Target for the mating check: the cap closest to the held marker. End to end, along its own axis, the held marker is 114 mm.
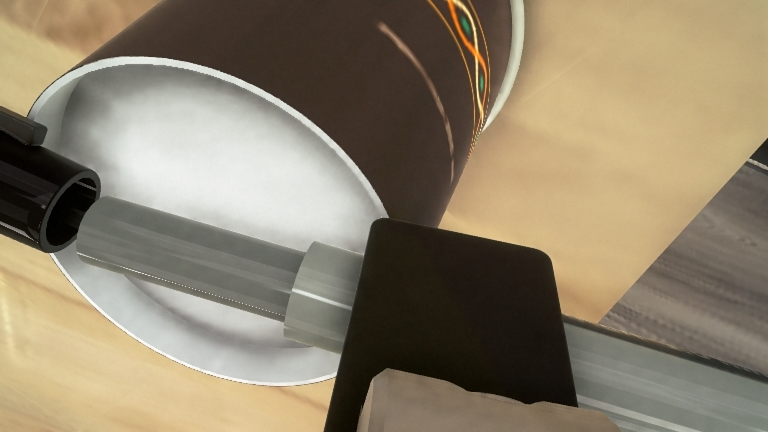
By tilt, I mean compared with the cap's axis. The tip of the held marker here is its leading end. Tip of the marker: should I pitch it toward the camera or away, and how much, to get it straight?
Toward, 7°
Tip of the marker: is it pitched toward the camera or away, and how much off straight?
Away, 7°
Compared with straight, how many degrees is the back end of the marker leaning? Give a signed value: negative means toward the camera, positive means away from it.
-7°
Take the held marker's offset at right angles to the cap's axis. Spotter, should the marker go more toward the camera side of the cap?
No
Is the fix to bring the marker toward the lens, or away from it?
Away from the lens, 6.4 mm.
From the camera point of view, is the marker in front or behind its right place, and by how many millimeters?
In front, 6.4 mm
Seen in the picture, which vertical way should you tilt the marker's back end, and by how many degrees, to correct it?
Down, 7°
